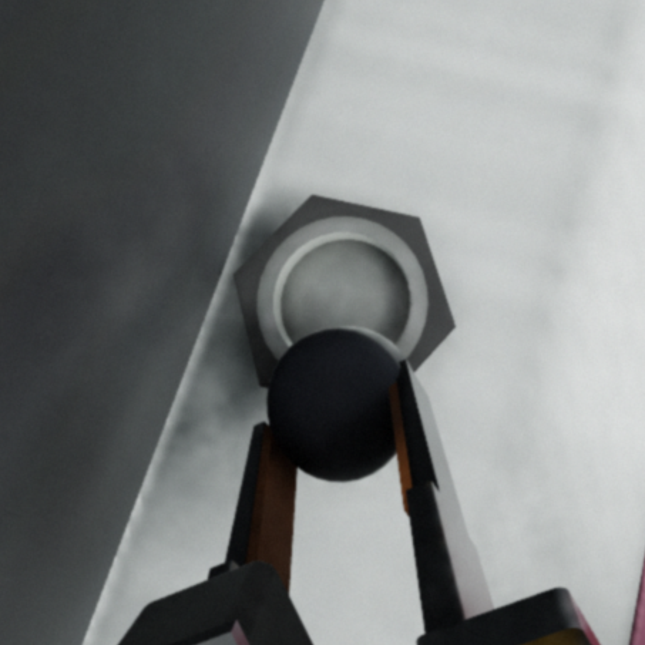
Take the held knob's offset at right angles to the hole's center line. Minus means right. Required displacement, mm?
5 mm
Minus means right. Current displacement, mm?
-5 mm
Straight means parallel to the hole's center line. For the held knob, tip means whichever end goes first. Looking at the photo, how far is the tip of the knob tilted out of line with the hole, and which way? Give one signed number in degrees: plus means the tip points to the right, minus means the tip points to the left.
9°
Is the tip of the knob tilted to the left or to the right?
The tip is tilted to the right.
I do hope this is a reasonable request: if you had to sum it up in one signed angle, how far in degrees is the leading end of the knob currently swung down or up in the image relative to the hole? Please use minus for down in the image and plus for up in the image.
+6°
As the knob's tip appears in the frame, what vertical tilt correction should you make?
Tip tilted down
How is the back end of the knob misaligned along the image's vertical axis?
Tilted down
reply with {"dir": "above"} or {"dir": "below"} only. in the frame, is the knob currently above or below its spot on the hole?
{"dir": "below"}
